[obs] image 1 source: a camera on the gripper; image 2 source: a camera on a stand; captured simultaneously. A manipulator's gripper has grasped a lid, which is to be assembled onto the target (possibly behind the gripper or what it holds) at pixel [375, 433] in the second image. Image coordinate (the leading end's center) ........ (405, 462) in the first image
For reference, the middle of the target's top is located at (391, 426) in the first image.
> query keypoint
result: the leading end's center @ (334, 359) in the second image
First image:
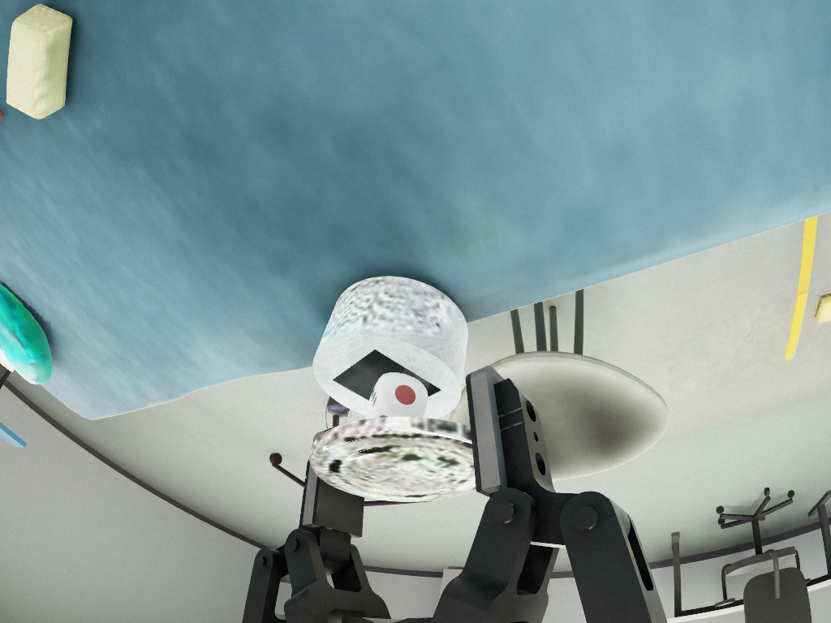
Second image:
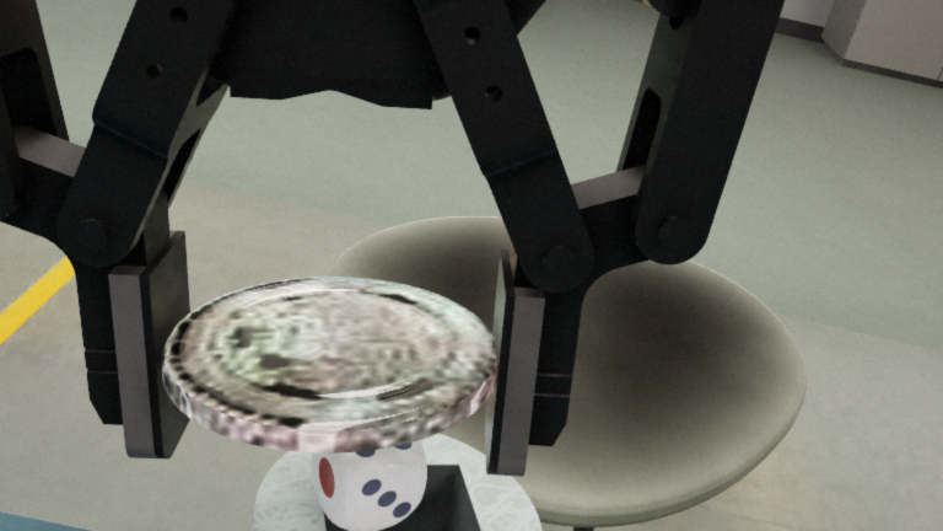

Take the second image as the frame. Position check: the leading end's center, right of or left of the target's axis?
left
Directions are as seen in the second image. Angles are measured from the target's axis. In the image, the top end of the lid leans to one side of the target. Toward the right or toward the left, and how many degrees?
Toward the left, 7.7°
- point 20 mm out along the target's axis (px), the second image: (391, 346)
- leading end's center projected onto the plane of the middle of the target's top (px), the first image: (414, 421)
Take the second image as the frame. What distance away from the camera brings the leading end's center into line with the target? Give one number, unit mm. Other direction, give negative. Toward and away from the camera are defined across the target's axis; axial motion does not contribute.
0
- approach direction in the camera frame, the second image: [-0.20, 0.87, 0.46]
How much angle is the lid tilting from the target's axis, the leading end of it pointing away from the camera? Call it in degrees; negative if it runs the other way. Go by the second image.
-5.5
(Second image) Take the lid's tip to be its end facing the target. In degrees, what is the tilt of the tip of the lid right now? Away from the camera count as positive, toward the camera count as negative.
-5.5°
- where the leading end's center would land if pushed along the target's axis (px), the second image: (324, 424)
